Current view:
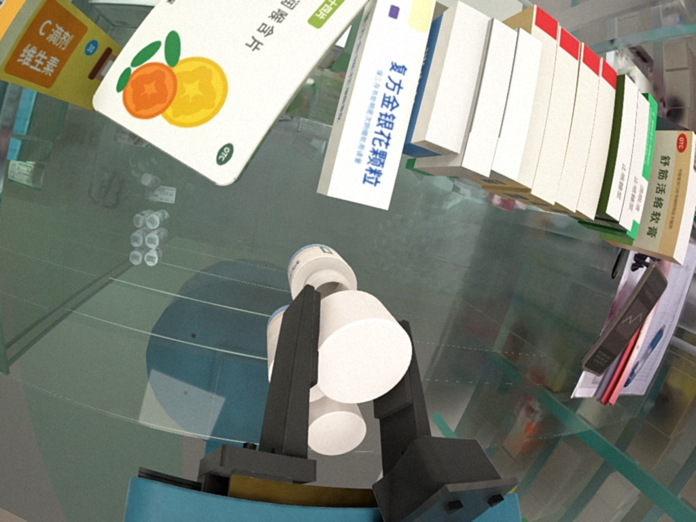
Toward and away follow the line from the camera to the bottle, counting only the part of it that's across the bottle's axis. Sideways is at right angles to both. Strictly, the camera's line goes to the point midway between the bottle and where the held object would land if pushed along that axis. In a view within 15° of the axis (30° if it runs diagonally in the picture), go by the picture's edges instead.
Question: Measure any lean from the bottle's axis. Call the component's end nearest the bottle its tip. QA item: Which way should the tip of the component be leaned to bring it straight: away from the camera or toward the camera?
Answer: The tip should be leaned 6° away from the camera.
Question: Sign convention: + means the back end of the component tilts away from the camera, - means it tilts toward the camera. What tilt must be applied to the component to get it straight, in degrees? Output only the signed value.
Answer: -6
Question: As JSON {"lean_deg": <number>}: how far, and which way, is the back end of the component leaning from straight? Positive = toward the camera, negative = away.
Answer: {"lean_deg": -6}
